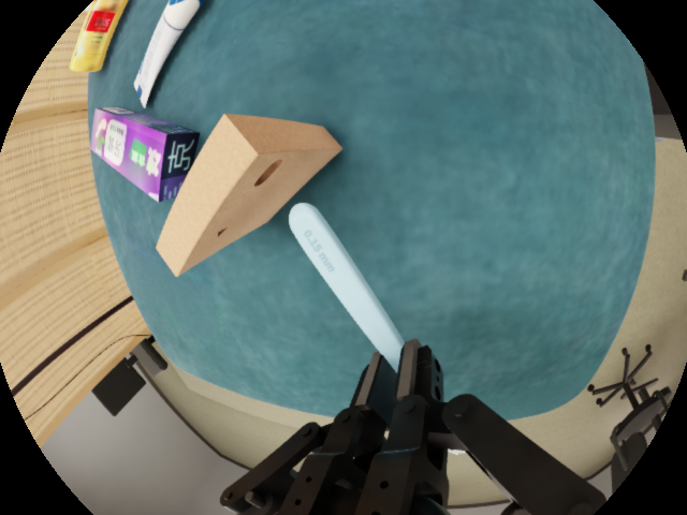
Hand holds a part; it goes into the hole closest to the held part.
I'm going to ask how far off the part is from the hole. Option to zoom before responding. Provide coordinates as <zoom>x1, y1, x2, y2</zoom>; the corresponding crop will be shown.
<zoom>220, 100, 410, 290</zoom>
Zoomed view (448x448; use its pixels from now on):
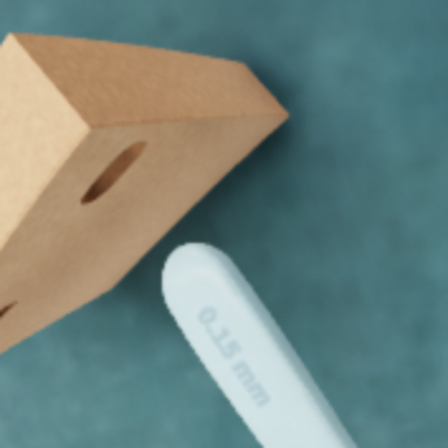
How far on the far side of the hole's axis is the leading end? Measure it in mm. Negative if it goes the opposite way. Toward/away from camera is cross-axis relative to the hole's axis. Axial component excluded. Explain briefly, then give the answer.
Leading end at (177, 248), hole at (113, 173)
Gap along the axis ≈ 16.4 mm
Pushed straight in, it lands at (121, 181)
Its miss has a component of 11.3 px away from the camera
Scale that way ≈ 1.59 px/mm
Offset = 11.3 / 1.59 = 7.1 mm
Final answer: 7.1
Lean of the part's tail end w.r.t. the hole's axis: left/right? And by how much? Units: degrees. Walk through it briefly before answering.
Leading end at (177, 248)
30 mm back along its center line: (267, 388)
If it were straight, that would be at (284, 376)
The difference has a component of 20.1 px left
At about 5.52 px/mm, that's 20.1 / 5.52 = 3.6 mm
Its tail end leans asin(3.6 / 30) = 7° that way, so its leading end points right
Final answer: Left, 7 degrees
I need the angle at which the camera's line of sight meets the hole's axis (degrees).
73 degrees
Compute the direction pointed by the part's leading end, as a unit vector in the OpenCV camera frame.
[-0.54, -0.83, -0.15]
